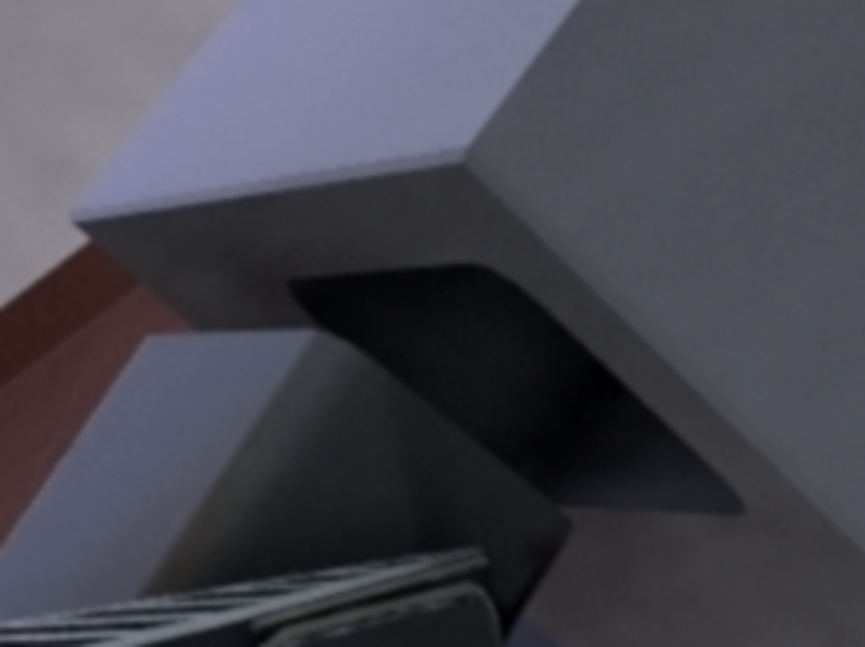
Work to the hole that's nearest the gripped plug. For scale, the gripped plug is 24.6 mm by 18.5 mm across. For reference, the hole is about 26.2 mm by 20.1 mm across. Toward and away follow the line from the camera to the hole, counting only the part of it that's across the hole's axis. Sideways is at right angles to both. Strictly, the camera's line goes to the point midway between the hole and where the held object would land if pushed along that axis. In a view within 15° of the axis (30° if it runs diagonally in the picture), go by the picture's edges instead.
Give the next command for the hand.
Swing the gripped plug's tail end 4° left, pivoting on its leading end. Shift the gripped plug 5 mm right and 5 mm towards the camera. Then push it straight in.
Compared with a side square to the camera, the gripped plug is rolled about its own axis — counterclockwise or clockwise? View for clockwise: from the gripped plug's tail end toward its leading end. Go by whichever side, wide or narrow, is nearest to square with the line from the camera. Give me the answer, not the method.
clockwise
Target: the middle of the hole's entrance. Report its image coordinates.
(508,394)
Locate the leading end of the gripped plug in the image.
(355,432)
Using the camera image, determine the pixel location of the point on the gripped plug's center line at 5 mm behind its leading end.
(307,508)
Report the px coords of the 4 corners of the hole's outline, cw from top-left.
(270,280), (494,259), (765,517), (520,504)
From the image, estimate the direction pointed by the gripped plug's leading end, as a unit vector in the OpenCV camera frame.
[0.46, -0.84, 0.29]
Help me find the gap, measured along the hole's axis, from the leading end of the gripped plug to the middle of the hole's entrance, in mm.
5 mm
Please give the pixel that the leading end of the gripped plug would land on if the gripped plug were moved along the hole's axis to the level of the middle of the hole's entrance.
(411,356)
